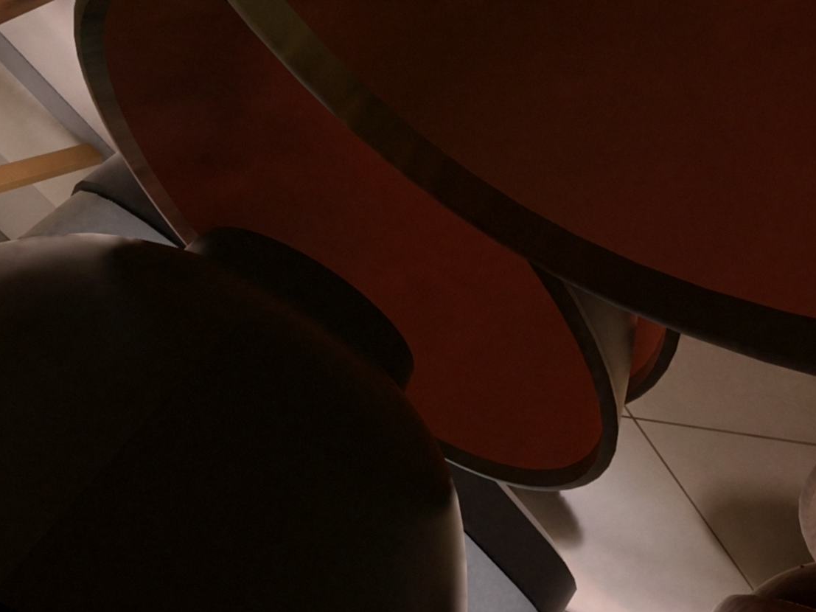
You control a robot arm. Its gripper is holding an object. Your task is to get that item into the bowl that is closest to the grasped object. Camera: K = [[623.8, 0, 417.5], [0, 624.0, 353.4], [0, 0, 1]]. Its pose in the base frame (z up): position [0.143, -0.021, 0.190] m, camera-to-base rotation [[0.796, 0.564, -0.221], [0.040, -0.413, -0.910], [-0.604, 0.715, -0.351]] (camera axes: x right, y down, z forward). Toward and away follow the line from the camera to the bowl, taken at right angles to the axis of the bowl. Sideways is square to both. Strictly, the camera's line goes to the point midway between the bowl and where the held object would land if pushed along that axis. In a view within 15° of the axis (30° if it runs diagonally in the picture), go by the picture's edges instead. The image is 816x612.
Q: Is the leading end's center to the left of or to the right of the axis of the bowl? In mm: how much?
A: 0 mm
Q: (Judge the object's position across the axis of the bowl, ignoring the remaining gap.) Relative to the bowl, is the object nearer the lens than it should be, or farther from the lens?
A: Farther
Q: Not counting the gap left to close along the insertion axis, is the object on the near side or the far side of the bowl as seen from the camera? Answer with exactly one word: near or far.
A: far
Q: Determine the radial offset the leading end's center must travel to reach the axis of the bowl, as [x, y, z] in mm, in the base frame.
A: [3.0, 5.5, 0.0]
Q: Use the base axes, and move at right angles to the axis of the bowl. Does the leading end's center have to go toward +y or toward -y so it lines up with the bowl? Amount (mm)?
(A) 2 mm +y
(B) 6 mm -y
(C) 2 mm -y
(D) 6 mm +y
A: D
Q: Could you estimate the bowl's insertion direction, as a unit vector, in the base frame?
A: [0.00, 0.00, -1.00]
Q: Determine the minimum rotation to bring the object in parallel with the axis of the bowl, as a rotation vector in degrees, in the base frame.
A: [0, -10, 0]
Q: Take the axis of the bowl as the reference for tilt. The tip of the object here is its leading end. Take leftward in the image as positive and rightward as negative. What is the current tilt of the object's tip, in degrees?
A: 9°
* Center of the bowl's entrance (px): (328, 292)
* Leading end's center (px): (306, 312)
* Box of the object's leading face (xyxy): [198, 223, 416, 382]
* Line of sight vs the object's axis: 69°
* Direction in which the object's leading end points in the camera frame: [0.45, -0.81, 0.38]
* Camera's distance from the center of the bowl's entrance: 12.5 cm
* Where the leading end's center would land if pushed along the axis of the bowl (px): (320, 297)
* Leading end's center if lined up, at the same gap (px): (314, 307)
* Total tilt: 10°
